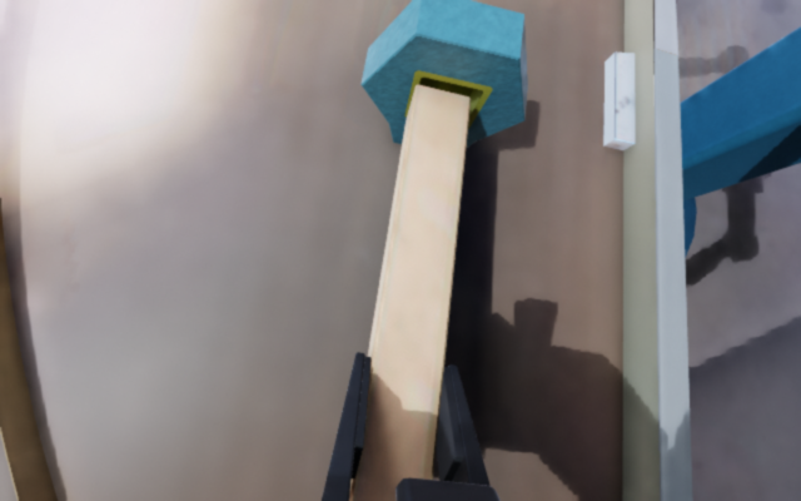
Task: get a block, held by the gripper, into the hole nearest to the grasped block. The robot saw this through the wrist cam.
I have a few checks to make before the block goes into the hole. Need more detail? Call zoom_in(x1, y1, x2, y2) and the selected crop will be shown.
zoom_in(280, 30, 590, 340)
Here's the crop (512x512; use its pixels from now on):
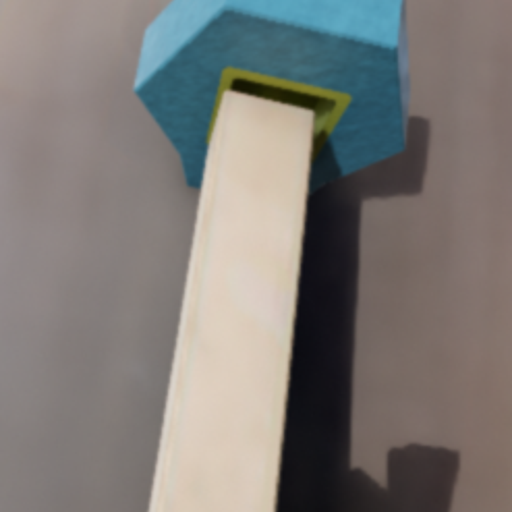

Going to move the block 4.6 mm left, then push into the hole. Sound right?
Not yet. That move goes the wrong way. Tilt the block's rear end 5 deg away from the camera, pivoting on its leading end. Shift the block 4.6 mm right. Then guide it straight in.

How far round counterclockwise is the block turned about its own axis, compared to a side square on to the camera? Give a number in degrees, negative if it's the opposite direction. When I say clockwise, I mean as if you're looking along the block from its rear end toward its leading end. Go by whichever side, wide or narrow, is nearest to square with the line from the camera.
-10

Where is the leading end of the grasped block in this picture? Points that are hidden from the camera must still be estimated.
(258, 131)

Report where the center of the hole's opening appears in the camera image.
(272, 122)

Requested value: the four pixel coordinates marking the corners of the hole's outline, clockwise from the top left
(233, 76), (337, 100), (304, 159), (216, 140)

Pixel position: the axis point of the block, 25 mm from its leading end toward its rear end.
(251, 188)

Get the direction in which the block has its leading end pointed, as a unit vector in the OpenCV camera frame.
[0.14, -0.95, 0.28]

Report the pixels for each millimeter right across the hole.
2.6

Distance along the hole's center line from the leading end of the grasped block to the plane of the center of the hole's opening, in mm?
4.5 mm

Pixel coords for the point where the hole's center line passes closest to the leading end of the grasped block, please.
(270, 132)

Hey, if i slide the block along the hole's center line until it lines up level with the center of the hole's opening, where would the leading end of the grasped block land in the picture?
(260, 120)
